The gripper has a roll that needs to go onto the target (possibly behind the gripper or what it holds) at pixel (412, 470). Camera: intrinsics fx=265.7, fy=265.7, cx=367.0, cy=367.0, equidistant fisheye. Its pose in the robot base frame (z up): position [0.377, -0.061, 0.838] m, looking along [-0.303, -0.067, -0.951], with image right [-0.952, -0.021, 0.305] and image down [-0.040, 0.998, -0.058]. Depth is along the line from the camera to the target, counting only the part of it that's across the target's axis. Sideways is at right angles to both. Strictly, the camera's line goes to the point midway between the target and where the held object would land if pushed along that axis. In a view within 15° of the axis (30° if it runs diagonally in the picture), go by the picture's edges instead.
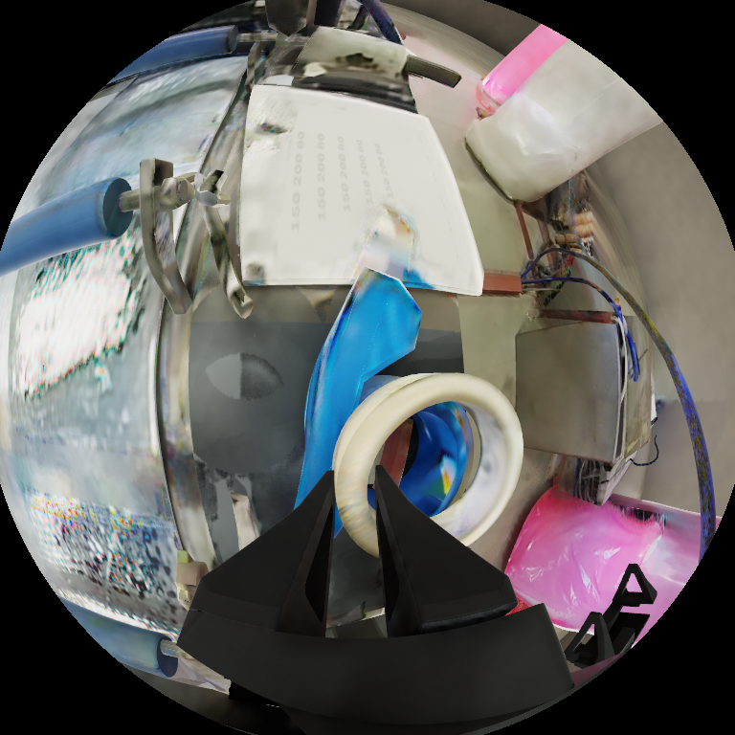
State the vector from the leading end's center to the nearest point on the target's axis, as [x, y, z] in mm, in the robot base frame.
[-0.7, 9.3, 0.0]
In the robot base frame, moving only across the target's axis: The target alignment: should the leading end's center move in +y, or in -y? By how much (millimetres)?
+y, 9 mm
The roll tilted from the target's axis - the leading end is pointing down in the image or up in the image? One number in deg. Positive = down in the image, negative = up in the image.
-4
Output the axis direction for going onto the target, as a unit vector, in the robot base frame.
[0.00, 0.00, -1.00]
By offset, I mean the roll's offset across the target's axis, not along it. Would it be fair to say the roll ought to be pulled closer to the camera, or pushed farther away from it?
pushed
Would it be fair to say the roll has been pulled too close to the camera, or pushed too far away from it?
pulled
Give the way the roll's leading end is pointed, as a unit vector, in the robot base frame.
[-0.04, -0.05, -1.00]
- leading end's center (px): (425,463)
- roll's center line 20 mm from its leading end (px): (445,476)
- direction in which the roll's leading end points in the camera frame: [-0.26, 0.01, 0.96]
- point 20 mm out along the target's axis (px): (429,481)
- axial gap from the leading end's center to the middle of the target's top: 16 mm
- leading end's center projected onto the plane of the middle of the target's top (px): (411,456)
